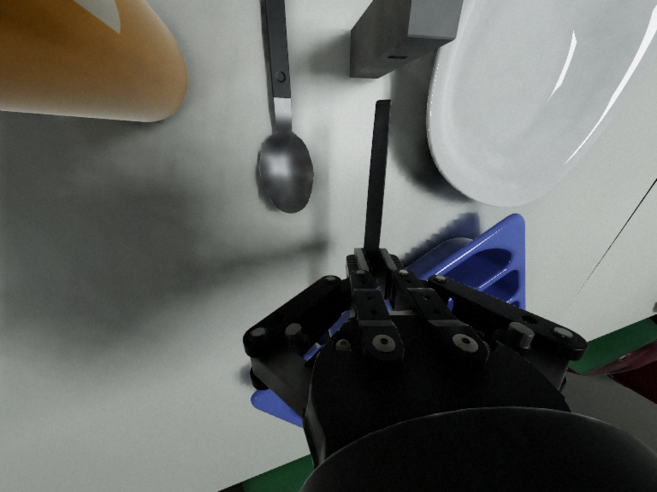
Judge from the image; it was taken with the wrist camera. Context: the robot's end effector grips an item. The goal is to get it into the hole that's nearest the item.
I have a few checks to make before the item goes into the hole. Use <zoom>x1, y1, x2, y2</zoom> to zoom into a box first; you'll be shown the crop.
<zoom>310, 50, 420, 160</zoom>
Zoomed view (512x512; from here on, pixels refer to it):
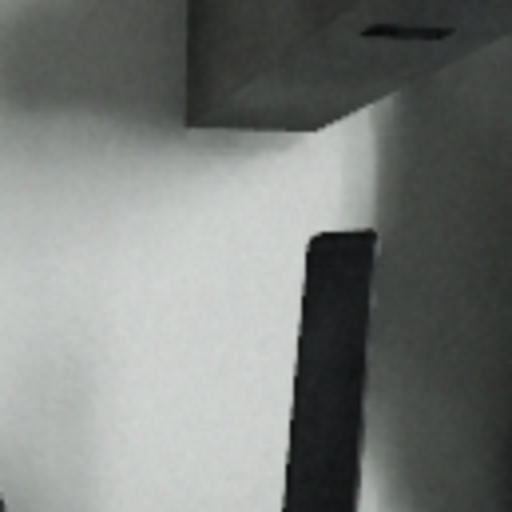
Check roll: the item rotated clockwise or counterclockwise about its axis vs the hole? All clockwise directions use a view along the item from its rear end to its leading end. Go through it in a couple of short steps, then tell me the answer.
Across its leading end, its midline runs from [309, 233] to [380, 228]
Matched to the hole, that would run from [311, 229] to [376, 232]
So it's rolled about 30° counterclockwise
Answer: counterclockwise
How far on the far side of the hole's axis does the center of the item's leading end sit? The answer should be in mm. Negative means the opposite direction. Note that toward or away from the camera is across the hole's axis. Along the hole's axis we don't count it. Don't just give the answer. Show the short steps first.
Leading end at [344, 231], hole at [407, 32]
Gap along the axis ≈ 18.5 mm
Pushed straight in, it lands at [362, 31]
Its miss has a component of 4.5 px toward the camera
Scale that way ≈ 2.54 px/mm
Offset = 4.5 / 2.54 = 1.8 mm
Answer: -1.8
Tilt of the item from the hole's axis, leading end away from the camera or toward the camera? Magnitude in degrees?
away, 4 degrees
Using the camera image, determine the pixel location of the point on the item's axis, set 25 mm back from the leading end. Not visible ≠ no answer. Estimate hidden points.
[324, 459]
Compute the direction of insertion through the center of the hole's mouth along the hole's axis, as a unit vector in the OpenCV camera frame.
[-0.01, -0.88, -0.47]
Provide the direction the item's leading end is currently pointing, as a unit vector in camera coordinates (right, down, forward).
[0.00, -0.91, -0.41]
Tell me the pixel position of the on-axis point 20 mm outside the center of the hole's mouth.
[384, 245]
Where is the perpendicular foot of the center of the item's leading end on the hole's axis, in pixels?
[386, 231]
